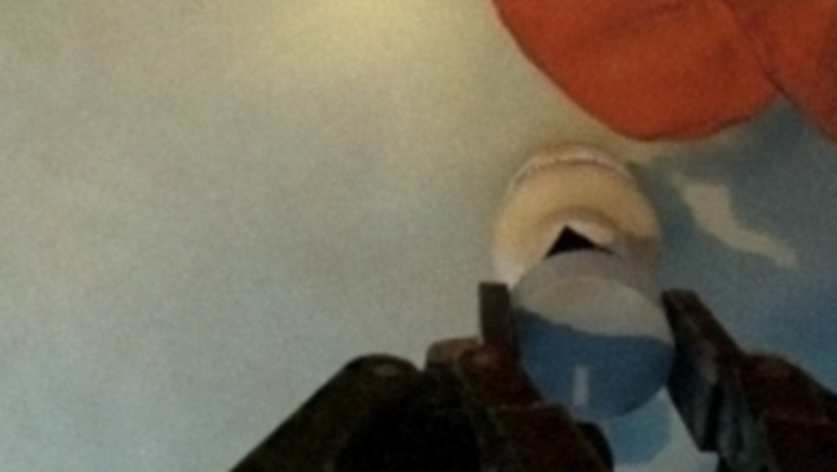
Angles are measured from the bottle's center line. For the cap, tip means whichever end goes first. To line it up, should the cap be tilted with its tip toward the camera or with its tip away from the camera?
Tilt it 8.4° with its tip away from the camera.
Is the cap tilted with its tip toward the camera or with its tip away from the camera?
It's tilted 8.4° with its tip toward the camera.
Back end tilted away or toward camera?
away
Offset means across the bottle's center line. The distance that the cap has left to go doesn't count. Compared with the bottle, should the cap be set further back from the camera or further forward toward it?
Further forward
